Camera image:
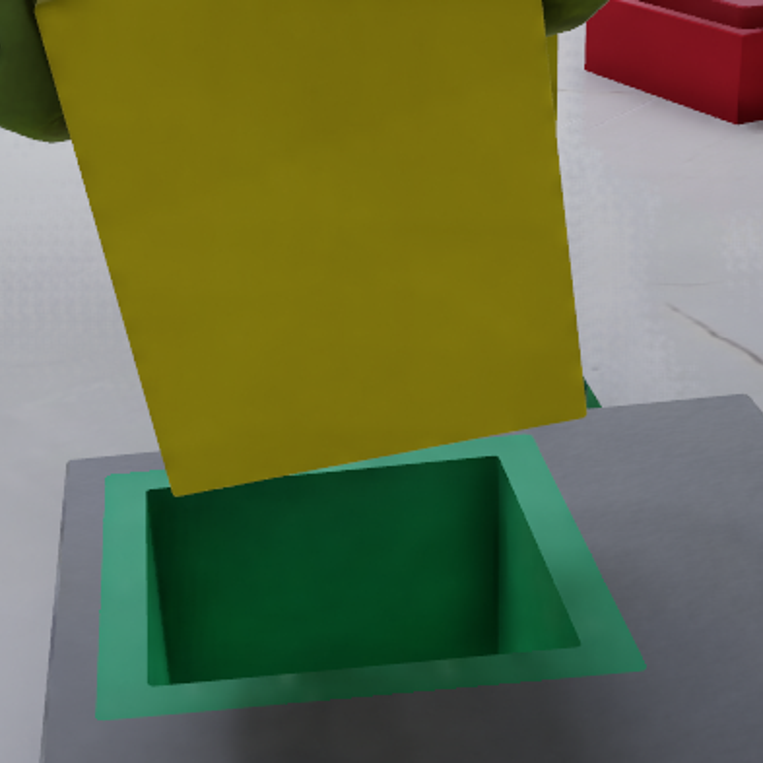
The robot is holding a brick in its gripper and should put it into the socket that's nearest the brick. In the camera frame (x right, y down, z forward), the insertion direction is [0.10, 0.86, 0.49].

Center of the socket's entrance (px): (340, 559)
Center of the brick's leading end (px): (360, 360)
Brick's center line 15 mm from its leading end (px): (328, 195)
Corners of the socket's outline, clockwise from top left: (145, 489), (498, 455), (582, 646), (147, 687)
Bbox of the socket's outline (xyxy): [145, 455, 582, 687]
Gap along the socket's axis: 20.3 mm
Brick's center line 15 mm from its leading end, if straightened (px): (352, 186)
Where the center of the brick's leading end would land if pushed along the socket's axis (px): (370, 568)
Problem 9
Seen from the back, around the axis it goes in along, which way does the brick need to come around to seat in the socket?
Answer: Counterclockwise
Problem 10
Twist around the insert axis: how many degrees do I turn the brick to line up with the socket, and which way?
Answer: 3°, counterclockwise
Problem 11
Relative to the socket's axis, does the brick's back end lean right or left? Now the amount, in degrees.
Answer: Left, 8°
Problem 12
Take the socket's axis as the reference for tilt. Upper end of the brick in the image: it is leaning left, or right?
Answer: left
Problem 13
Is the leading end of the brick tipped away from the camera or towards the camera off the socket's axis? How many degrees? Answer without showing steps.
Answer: Away, 5°
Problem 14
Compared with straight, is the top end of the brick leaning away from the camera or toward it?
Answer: Toward
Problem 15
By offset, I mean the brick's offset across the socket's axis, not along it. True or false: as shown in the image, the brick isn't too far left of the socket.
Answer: True
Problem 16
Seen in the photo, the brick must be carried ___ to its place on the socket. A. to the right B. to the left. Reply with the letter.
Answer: B
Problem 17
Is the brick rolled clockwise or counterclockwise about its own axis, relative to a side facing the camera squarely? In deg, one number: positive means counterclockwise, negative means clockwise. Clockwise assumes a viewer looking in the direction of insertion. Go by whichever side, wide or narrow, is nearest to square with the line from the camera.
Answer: -1
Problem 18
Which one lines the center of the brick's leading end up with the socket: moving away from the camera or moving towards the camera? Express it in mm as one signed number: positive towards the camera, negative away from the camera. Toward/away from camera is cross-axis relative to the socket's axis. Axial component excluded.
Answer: -1.9
